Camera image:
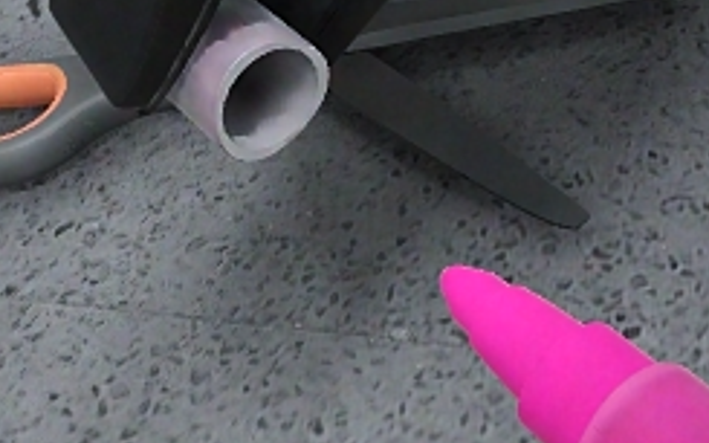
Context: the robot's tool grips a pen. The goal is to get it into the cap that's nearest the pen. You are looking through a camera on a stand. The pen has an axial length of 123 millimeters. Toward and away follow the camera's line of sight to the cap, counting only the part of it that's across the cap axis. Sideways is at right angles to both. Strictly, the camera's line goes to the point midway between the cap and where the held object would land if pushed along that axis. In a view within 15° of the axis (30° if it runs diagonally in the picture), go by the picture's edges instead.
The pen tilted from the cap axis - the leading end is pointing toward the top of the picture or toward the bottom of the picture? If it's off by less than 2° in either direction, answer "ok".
ok

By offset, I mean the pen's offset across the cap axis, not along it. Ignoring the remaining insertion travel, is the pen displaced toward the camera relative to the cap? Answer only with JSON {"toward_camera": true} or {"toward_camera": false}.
{"toward_camera": false}

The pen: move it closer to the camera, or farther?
Closer

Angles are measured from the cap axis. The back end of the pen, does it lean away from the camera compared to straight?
No

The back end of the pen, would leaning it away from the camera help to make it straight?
Yes

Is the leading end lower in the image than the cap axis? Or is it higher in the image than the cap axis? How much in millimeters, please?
1.6 mm lower

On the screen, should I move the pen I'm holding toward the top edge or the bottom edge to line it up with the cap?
top
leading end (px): (446,273)
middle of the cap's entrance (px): (271,99)
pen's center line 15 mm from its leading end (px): (551,362)
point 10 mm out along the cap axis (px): (323,145)
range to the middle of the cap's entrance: 14.7 cm
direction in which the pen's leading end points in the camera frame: [-0.56, -0.51, 0.66]
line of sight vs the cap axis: 46°
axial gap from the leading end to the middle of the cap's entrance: 30.0 mm
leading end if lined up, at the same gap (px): (445,249)
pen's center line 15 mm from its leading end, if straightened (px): (552,365)
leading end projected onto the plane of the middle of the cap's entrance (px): (274,122)
